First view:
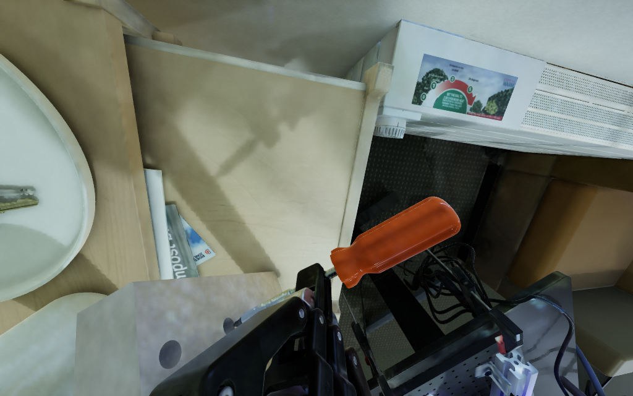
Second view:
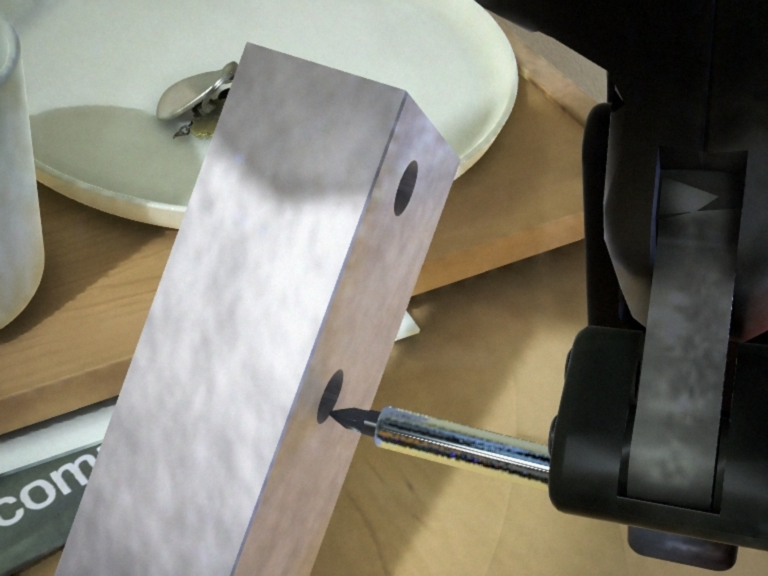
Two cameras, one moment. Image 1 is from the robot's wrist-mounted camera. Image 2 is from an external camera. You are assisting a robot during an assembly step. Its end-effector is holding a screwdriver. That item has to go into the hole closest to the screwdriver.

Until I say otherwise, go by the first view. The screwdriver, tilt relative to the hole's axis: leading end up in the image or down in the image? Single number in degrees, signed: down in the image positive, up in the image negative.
-1
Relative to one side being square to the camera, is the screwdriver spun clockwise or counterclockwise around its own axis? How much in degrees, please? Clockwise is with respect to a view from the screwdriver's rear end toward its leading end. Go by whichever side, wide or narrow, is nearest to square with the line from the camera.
Unclear from this view: somewhere between 10 deg clockwise and 18 deg counterclockwise. I'd look again from closer, or from another side.
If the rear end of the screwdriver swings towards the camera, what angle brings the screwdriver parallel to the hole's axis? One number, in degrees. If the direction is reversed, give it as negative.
-8
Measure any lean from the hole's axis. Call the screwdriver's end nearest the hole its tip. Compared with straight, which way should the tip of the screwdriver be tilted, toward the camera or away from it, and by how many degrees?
Toward the camera, 8°
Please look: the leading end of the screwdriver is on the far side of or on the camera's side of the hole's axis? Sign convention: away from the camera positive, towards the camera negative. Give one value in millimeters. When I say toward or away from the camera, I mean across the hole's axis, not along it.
3
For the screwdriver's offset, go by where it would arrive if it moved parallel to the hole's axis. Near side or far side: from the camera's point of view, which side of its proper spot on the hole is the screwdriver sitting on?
Far side
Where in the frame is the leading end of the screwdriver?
(233, 325)
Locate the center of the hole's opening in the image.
(229, 326)
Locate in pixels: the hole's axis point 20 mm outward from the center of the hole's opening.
(249, 314)
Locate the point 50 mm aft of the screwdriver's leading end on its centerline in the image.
(281, 299)
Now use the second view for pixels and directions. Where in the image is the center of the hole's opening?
(330, 396)
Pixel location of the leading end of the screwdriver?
(329, 412)
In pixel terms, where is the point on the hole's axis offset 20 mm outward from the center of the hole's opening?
(408, 428)
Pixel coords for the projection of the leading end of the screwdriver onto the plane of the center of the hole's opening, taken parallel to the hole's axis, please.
(324, 410)
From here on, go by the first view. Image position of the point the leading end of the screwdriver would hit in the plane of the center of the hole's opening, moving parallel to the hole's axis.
(231, 326)
